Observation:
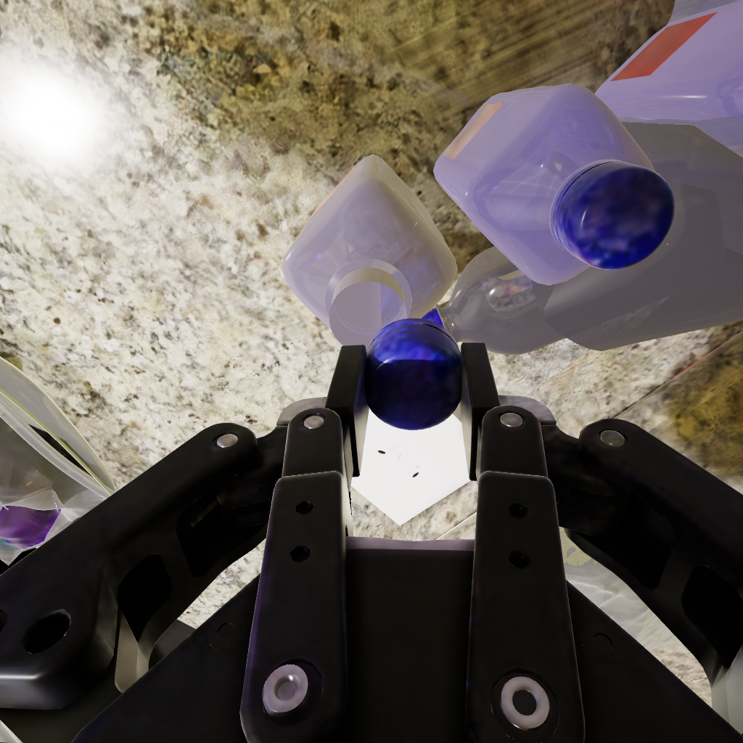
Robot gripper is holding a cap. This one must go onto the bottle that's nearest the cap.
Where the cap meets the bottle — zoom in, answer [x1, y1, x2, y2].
[280, 170, 550, 440]
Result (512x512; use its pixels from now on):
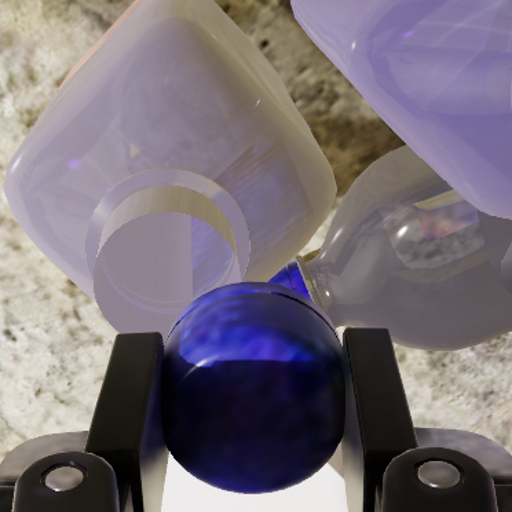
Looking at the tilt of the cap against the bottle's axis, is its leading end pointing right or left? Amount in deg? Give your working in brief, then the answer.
Leading end at (252, 363)
10 mm back along its center line: (251, 393)
If it were straight, that would be at (257, 392)
The difference has a component of 5.8 px left
At about 6.23 px/mm, that's 5.8 / 6.23 = 0.9 mm
Its back end leans asin(0.9 / 10) = 5° that way, so its leading end points right
Final answer: 5 degrees right
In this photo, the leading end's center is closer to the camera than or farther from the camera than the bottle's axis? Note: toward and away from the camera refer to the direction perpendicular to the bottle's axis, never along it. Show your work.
Leading end at (252, 363), bottle at (166, 283)
Gap along the axis ≈ 10.8 mm
Pushed straight on, it lands at (247, 336)
Its miss has a component of 59.8 px farther from the camera
Scale that way ≈ 5.13 px/mm
Offset = 59.8 / 5.13 = 11.7 mm
Final answer: farther
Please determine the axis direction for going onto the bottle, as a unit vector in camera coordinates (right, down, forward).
[0.00, -0.48, 0.88]
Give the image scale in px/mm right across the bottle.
5.7
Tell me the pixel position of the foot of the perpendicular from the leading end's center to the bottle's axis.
(166, 308)
